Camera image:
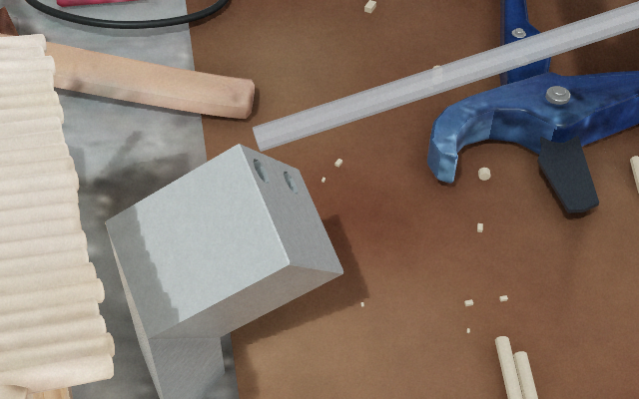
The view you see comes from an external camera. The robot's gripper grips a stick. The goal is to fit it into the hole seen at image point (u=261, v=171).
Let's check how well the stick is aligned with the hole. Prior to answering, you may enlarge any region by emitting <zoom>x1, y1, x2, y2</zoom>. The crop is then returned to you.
<zoom>190, 10, 370, 190</zoom>
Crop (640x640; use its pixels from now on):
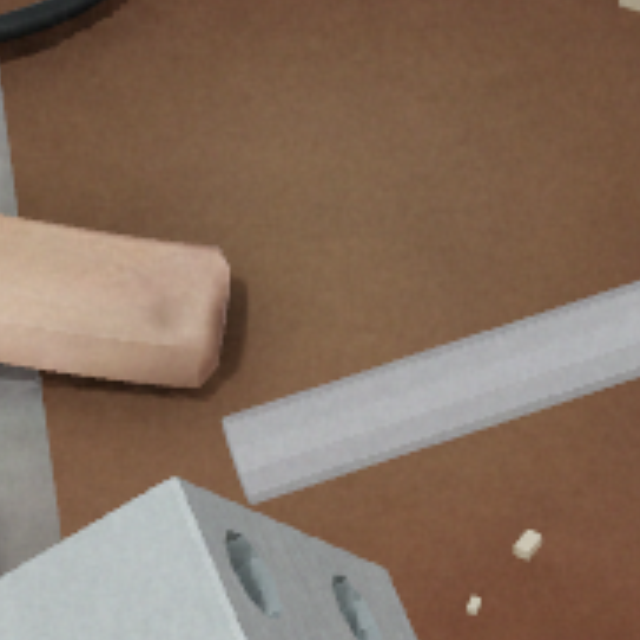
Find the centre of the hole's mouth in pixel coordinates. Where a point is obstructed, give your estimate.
[253, 574]
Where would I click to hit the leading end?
[235, 462]
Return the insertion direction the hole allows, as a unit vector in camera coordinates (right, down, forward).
[-0.85, 0.46, 0.26]
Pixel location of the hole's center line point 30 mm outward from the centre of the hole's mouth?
[585, 384]
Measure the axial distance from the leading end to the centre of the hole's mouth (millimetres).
1.3 mm
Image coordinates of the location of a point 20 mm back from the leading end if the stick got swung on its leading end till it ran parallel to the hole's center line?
[448, 337]
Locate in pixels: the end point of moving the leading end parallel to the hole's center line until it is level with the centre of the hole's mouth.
[221, 469]
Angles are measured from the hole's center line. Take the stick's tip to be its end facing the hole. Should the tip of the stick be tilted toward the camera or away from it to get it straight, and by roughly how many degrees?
Away from the camera, 16°
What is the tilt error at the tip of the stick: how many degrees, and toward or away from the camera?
16° toward the camera
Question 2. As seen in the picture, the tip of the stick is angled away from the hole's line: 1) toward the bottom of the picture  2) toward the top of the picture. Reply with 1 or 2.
2
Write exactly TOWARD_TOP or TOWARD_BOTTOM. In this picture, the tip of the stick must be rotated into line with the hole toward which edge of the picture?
TOWARD_BOTTOM
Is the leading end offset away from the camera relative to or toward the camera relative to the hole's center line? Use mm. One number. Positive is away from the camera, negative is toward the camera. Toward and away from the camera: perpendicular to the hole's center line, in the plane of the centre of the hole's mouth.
6.5
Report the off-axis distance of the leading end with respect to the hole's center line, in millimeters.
10.5 mm
